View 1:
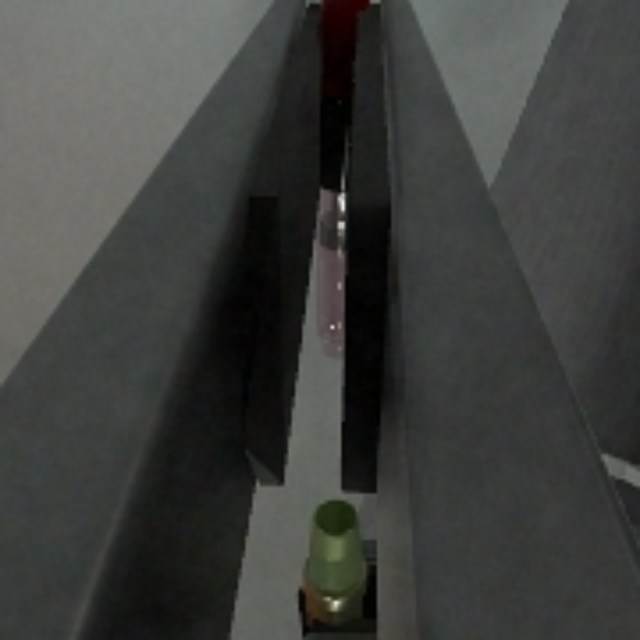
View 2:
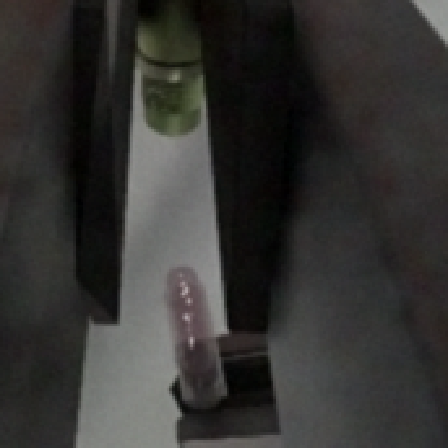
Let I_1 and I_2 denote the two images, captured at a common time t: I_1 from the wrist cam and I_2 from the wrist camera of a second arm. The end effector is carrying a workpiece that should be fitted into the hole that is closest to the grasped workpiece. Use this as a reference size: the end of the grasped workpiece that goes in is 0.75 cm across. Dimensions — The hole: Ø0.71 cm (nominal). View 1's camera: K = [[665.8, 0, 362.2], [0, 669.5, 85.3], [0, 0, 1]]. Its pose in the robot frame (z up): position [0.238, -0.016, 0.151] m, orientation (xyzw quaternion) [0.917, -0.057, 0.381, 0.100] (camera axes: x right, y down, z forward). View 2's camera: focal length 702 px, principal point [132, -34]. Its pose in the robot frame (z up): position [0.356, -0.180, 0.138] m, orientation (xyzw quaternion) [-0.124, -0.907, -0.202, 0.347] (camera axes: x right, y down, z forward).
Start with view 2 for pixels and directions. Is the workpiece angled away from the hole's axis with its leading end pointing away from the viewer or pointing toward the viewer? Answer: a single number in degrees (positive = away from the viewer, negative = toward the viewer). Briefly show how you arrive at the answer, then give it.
Leading end at [181, 279]
30 mm back along its center line: [205, 398]
If it were straight, that would be at [180, 396]
The difference has a component of 1.5 px toward the viewer
At about 5.32 px/mm, that's 1.5 / 5.32 = 0.3 mm
Its back end leans asin(0.3 / 30) = 1° that way, so its leading end points away from the viewer
=> 1
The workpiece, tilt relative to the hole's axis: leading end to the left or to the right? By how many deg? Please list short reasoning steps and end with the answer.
Leading end at [181, 279]
30 mm back along its center line: [205, 398]
If it were straight, that would be at [180, 396]
The difference has a component of 25.0 px to the right
At about 5.5 px/mm, that's 25.0 / 5.5 = 4.5 mm
Its back end leans asin(4.5 / 30) = 9° that way, so its leading end points to the left
=> Left, 9°
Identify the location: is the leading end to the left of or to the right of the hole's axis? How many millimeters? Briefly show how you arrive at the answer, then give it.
Leading end at [181, 279], hole at [172, 119]
Gap along the axis ≈ 32.4 mm
Pushed straight in, it lands at [183, 119]
Its miss has a component of 10.8 px to the right
Scale that way ≈ 6.85 px/mm
Offset = 10.8 / 6.85 = 1.6 mm
=> Right, 1.6 mm
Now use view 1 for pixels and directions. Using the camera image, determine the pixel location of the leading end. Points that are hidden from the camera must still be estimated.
[337, 347]
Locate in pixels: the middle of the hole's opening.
[335, 517]
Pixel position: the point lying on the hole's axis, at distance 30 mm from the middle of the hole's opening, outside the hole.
[337, 355]
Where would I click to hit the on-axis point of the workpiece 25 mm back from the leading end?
[340, 208]
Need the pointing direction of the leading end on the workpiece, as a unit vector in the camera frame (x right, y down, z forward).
[-0.03, 0.95, 0.31]
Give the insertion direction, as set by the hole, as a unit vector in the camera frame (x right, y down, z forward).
[-0.02, 0.99, 0.16]
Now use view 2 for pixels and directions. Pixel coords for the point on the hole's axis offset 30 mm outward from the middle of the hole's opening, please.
[172, 267]
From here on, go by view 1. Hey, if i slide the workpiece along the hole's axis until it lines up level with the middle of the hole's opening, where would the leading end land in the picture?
[335, 524]
